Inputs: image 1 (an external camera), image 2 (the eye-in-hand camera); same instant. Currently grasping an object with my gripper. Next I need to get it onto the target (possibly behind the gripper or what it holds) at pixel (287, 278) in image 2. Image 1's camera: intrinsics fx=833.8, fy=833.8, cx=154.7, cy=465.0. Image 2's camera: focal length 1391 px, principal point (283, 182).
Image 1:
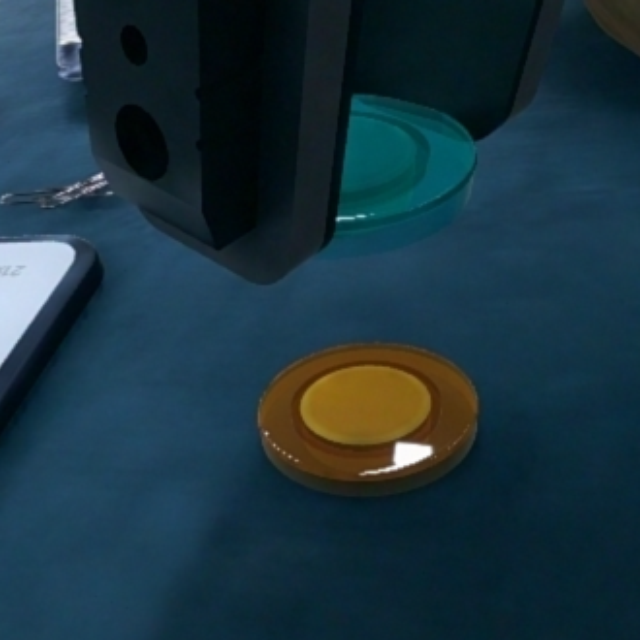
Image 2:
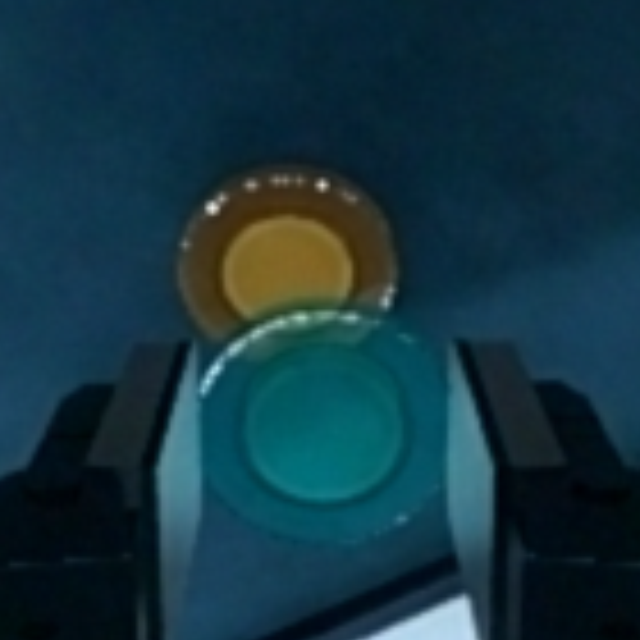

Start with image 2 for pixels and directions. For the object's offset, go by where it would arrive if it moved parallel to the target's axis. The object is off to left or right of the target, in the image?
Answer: Right
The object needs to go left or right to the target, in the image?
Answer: Left
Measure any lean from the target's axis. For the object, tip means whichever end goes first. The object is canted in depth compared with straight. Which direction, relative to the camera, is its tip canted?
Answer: Away from the camera
